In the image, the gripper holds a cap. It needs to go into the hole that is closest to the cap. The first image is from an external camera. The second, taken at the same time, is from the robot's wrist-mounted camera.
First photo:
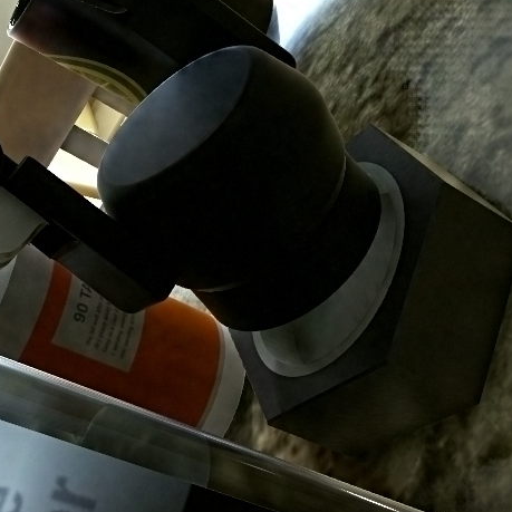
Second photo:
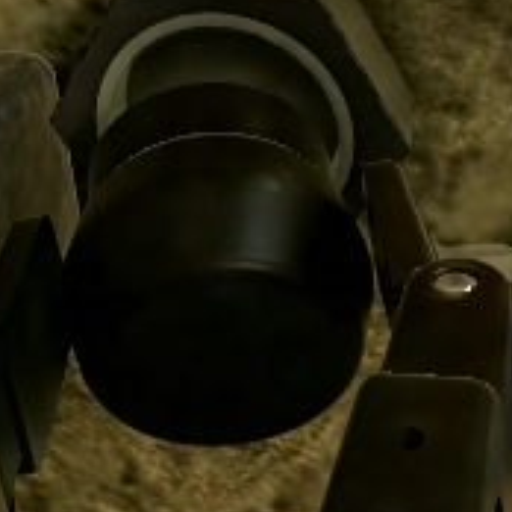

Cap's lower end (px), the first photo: [289, 244]
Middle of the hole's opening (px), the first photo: [320, 265]
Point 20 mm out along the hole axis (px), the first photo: [253, 231]
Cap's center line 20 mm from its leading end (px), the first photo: [238, 187]
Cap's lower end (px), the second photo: [209, 179]
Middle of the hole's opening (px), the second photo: [220, 135]
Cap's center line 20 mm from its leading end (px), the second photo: [215, 257]
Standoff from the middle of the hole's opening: 1.2 cm
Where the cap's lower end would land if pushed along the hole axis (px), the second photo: [221, 149]
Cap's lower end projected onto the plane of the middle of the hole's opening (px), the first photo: [328, 264]

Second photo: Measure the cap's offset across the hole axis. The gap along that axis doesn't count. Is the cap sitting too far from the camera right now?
Yes

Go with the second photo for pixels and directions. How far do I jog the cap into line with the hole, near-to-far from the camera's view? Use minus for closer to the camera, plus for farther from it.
-3 mm

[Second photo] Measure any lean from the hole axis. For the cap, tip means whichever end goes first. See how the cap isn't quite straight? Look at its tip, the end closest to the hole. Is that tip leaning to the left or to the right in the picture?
Left

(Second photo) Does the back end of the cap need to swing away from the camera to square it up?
No

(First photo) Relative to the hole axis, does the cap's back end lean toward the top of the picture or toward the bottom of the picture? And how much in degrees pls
17.2° up

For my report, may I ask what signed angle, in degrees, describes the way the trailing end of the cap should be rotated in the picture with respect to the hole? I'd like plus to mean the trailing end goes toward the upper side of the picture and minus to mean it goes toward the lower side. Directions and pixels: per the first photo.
-17.2°

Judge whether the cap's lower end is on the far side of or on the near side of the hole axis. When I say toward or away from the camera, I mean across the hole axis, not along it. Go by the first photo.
Near side

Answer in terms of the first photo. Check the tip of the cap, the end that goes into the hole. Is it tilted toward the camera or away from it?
Away from it
